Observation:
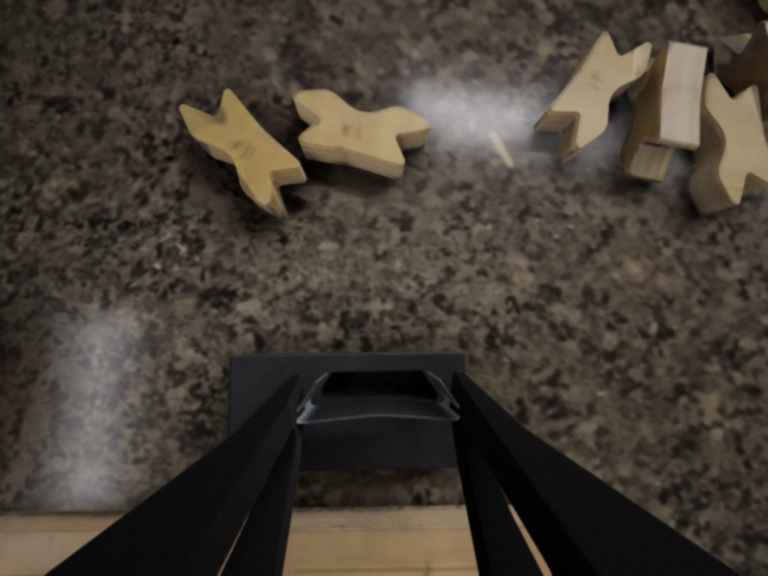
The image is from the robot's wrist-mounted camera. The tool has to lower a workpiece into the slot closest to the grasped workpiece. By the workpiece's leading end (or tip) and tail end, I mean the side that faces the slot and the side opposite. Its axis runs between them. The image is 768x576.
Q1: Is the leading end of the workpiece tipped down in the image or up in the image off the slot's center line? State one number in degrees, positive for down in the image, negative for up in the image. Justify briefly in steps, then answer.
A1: Leading end at [377, 389]
20 mm back along its center line: [378, 399]
If it were straight, that would be at [378, 401]
The difference has a component of 1.8 px up in the image
At about 3.61 px/mm, that's 1.8 / 3.61 = 0.5 mm
Its tail end leans asin(0.5 / 20) = 1° that way, so its leading end points down in the image
Final answer: +1

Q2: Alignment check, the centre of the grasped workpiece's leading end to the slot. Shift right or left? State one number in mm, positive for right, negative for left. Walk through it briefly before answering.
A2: Leading end at [377, 389], slot at [377, 386]
Gap along the axis ≈ 19.6 mm
Pushed straight in, it lands at [377, 380]
Its miss has a component of 0.2 px left
Scale that way ≈ 2.56 px/mm
Offset = 0.2 / 2.56 = 0.1 mm
Final answer: +0.1

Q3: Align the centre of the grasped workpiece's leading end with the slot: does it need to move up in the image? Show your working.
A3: Leading end at [377, 389], slot at [377, 386]
Gap along the axis ≈ 19.6 mm
Pushed straight in, it lands at [377, 380]
Its miss has a component of 6.6 px up in the image
Scale that way ≈ 2.62 px/mm
Offset = 6.6 / 2.62 = 2.5 mm
Final answer: no

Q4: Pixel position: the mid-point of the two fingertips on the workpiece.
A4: [377, 388]

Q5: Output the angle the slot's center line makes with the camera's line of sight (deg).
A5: 9°

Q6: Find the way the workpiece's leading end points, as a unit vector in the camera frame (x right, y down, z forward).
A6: [-0.03, 0.12, 0.99]

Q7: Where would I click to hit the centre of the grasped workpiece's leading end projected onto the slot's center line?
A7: [377, 396]
